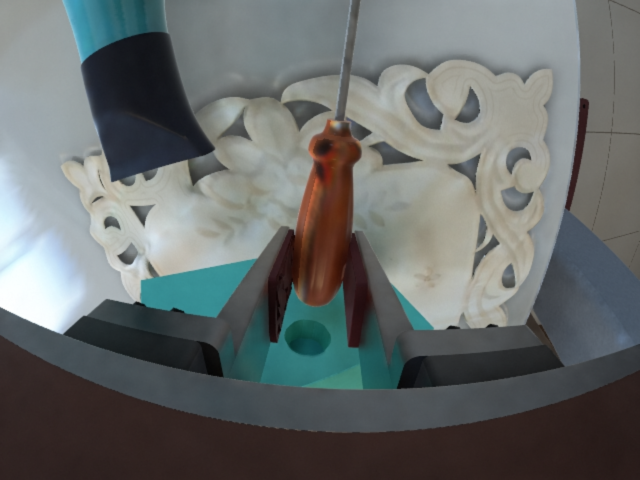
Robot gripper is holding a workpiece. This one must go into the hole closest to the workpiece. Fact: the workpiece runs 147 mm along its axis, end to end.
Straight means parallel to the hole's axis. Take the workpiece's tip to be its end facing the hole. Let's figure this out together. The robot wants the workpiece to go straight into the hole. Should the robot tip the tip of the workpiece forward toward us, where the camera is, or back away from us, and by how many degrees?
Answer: Back away from us, 3 degrees.
